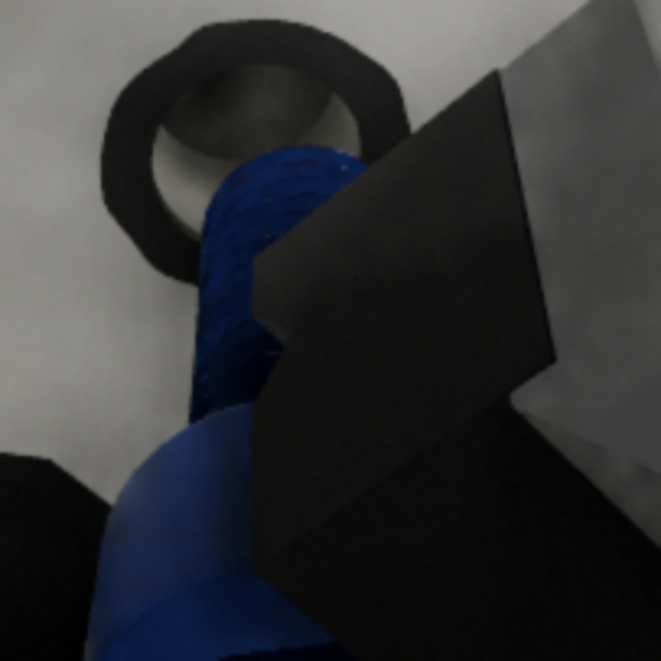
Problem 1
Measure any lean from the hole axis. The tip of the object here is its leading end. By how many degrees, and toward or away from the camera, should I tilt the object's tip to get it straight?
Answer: 3.4 degrees, away from the camera.
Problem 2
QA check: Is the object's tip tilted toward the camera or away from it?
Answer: The tip is tilted 3.4° toward the camera.
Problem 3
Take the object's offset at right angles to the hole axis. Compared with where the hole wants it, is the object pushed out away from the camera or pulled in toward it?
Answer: Pushed out
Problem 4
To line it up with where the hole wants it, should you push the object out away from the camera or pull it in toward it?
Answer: Pull in
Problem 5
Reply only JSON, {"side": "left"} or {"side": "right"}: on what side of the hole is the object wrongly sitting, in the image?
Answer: {"side": "right"}
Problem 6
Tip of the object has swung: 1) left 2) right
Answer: 2
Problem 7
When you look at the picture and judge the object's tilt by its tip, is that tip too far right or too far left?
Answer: The tip is too far right.
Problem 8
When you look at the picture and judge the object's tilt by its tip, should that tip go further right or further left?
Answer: The tip should go further left.
